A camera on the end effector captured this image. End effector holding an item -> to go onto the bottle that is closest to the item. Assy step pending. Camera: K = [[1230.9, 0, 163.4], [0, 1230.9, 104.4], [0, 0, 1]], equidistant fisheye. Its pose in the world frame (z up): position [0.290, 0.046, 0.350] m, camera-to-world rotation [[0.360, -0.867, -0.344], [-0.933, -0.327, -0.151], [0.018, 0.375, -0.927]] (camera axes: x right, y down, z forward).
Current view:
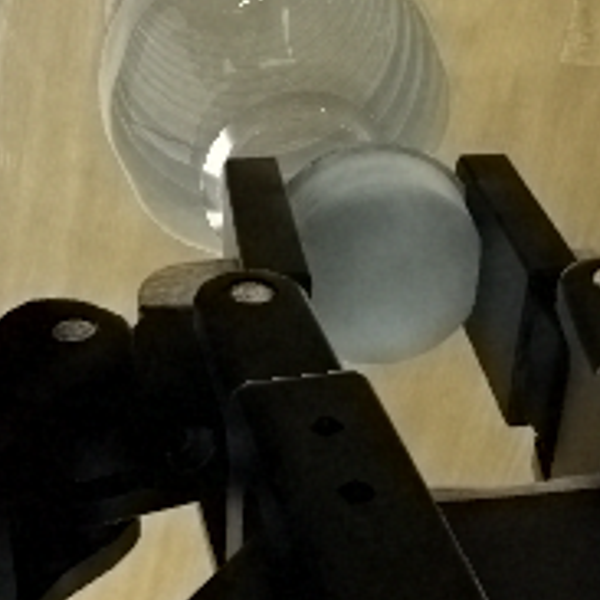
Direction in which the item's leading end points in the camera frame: [-0.02, -0.37, 0.93]
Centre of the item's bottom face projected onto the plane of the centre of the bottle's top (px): (348, 177)
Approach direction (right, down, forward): [-0.02, -0.38, 0.93]

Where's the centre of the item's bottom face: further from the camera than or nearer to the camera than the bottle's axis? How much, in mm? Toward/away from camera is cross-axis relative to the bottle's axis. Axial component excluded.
0.6 mm nearer

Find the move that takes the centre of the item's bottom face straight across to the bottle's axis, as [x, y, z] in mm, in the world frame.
[-5.2, 5.3, 0.0]

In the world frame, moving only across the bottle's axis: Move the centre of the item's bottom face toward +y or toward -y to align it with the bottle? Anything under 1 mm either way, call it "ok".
+y

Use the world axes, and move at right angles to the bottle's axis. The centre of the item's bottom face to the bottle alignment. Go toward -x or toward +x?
-x

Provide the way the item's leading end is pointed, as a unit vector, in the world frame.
[0.00, 0.00, -1.00]
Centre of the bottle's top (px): (303, 195)
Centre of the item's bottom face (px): (370, 238)

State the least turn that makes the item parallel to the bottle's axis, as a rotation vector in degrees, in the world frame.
[0, 0, 0]
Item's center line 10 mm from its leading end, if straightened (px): (382, 274)

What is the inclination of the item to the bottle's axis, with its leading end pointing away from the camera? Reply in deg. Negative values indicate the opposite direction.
0

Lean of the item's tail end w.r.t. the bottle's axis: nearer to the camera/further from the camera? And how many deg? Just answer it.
0°
